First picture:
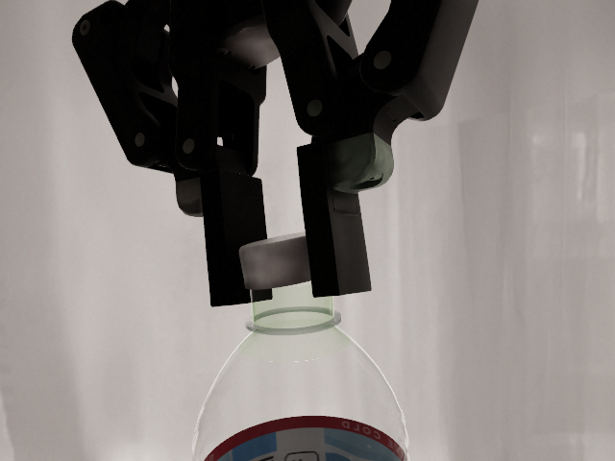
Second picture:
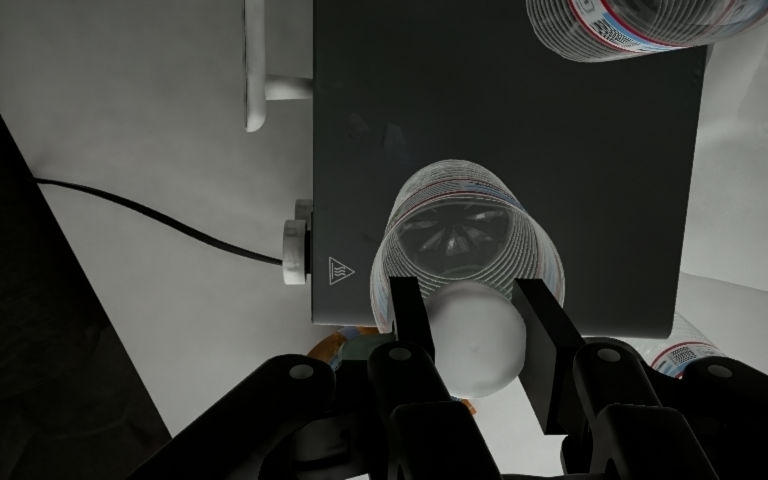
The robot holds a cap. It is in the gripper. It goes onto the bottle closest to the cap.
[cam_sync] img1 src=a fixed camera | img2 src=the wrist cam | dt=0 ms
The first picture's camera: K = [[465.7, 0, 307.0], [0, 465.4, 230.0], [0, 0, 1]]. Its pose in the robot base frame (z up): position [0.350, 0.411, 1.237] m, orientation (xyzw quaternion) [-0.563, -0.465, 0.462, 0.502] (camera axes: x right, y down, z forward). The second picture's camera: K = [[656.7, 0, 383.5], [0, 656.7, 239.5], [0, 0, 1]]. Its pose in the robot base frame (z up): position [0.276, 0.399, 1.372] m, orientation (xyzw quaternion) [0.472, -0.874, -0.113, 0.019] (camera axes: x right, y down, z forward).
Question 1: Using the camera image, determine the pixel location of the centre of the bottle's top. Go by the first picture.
(293, 316)
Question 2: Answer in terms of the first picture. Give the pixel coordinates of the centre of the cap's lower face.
(293, 276)
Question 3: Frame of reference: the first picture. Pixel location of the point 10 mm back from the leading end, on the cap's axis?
(286, 241)
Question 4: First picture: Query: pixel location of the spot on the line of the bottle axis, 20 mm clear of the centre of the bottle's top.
(289, 248)
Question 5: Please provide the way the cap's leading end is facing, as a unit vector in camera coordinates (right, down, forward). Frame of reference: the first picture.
[0.19, 0.98, 0.05]
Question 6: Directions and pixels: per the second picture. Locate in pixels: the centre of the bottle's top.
(473, 330)
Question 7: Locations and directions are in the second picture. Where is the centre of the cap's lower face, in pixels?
(465, 332)
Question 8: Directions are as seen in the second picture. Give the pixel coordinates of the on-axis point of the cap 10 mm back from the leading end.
(473, 345)
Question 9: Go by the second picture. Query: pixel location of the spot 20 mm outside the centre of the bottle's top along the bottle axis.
(478, 359)
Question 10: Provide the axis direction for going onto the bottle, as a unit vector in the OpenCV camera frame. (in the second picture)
[0.07, -0.22, 0.97]
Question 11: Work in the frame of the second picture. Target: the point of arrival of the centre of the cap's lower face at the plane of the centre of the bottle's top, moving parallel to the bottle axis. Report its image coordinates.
(463, 316)
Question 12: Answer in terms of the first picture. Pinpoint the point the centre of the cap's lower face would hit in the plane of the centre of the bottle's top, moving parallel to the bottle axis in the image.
(295, 320)
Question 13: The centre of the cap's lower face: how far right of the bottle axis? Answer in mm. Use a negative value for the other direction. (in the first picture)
0.7
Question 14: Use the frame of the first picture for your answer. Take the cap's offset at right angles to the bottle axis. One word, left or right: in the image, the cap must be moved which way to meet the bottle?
left
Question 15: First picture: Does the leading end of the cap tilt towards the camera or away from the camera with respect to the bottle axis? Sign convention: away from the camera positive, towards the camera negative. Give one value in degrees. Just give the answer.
-1
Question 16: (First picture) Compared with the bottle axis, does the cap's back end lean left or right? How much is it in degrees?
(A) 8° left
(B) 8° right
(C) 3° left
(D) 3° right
A
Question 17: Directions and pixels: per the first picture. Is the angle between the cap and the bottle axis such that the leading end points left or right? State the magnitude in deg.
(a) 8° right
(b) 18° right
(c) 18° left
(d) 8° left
a
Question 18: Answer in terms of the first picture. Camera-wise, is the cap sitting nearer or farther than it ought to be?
nearer
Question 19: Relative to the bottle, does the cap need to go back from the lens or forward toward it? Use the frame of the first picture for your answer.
Back from the lens, 4.7 mm.
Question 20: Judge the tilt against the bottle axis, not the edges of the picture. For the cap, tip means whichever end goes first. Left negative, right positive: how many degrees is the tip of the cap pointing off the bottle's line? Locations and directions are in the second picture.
-8°
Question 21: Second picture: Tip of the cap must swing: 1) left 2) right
2
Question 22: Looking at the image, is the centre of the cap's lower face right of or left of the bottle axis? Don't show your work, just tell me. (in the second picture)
Left
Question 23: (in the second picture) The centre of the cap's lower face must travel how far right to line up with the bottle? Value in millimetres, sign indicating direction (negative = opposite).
2.2
